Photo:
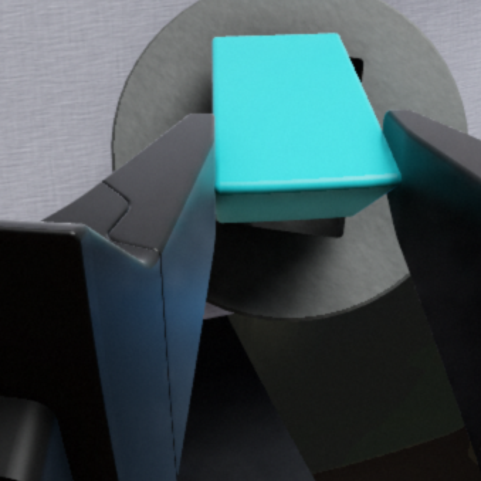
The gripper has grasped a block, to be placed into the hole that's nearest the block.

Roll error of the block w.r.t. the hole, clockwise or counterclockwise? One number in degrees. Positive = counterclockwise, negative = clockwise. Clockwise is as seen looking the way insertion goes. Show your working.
Across its leading end, its midline runs from (214, 128) to (347, 122)
Matched to the hole, that would run from (215, 115) to (347, 135)
So it's rolled about 12° counterclockwise
=> 12
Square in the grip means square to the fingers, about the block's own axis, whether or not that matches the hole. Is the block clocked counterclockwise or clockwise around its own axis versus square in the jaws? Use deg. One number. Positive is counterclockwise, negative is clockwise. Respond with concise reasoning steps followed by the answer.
Across its leading end, its midline runs from (214, 128) to (347, 122)
Square in the fingers, that would run from (214, 126) to (347, 124)
So it's rolled about 1° counterclockwise
=> 1
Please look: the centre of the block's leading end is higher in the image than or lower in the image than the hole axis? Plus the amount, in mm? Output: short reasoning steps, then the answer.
Leading end at (281, 126), hole at (290, 137)
Gap along the axis ≈ 8.4 mm
Pushed straight in, it lands at (281, 135)
Its miss has a component of 2.7 px up in the image
Scale that way ≈ 4.31 px/mm
Offset = 2.7 / 4.31 = 0.6 mm
=> 0.6 mm higher
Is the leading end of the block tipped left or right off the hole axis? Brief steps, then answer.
Leading end at (281, 126)
30 mm back along its center line: (294, 79)
If it were straight, that would be at (279, 81)
The difference has a component of 14.7 px right
At about 5.84 px/mm, that's 14.7 / 5.84 = 2.5 mm
Its tail end leans asin(2.5 / 30) = 5° that way, so its leading end points left
=> left
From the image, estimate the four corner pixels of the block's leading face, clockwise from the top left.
(211, 39), (338, 35), (355, 216), (216, 223)
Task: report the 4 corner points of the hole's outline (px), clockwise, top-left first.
(241, 43), (364, 58), (342, 238), (209, 219)
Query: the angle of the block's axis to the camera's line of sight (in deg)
16
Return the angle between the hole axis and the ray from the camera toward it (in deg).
14
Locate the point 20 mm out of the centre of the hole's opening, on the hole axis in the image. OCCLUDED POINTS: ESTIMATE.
(290, 113)
